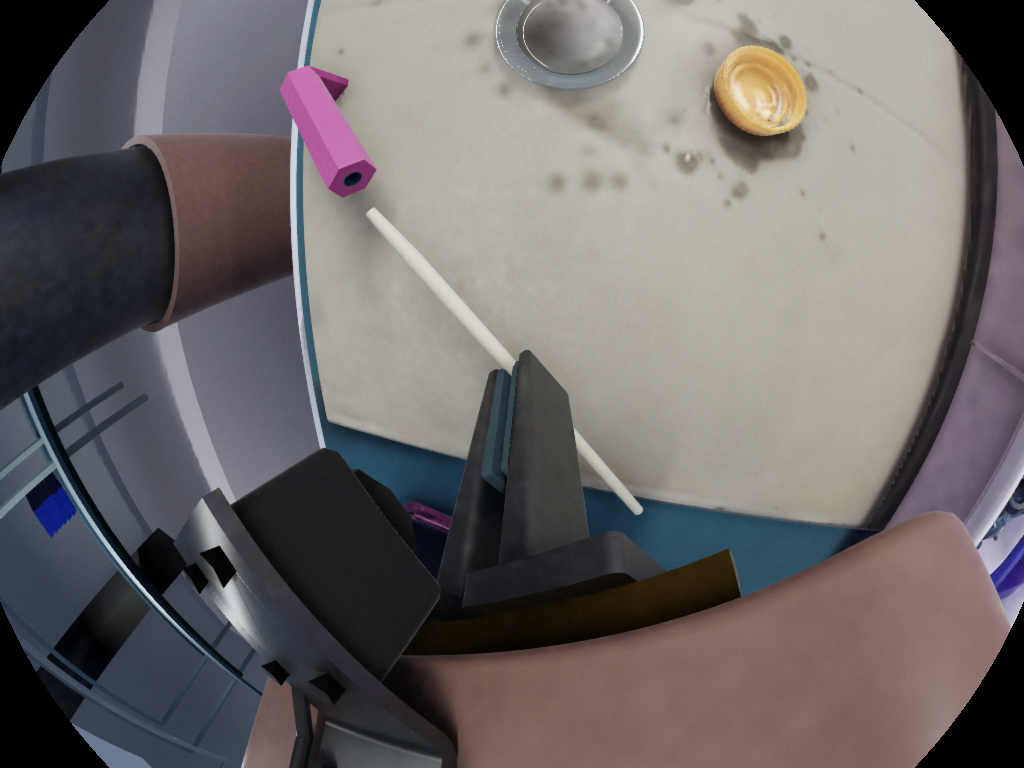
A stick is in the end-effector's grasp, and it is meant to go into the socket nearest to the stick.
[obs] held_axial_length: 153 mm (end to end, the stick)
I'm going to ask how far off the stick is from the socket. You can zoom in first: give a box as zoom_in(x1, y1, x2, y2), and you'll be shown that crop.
zoom_in(290, 130, 450, 290)
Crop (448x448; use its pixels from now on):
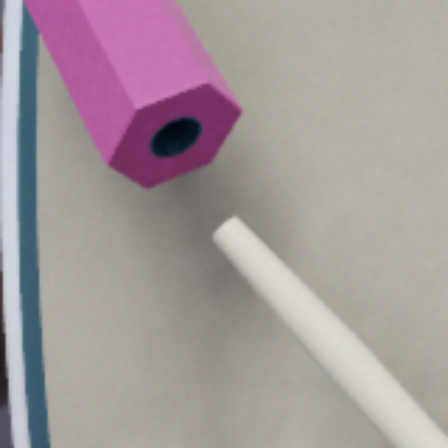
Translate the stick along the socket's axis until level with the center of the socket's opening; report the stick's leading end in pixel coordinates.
(168, 131)
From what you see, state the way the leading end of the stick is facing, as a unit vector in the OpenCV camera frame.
[-0.62, -0.68, -0.40]
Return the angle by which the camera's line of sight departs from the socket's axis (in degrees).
51°
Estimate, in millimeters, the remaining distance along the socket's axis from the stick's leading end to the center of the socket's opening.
14.5 mm
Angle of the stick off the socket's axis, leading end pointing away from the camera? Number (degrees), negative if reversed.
-23
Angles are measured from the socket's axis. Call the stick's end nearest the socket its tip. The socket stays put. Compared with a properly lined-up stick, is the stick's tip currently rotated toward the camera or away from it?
The tip is rotated 23° toward the camera.
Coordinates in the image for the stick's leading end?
(221, 224)
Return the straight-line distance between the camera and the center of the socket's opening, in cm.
12.2 cm
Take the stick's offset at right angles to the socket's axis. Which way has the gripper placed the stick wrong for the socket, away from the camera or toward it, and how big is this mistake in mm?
Toward the camera, 1.6 mm.
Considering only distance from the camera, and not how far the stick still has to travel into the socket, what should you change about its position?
Move it farther from the camera
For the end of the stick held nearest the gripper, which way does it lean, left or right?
right
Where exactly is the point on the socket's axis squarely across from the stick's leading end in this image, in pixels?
(228, 230)
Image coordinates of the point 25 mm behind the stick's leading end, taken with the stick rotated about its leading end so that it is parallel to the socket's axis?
(334, 418)
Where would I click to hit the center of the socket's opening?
(175, 137)
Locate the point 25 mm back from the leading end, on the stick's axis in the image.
(383, 403)
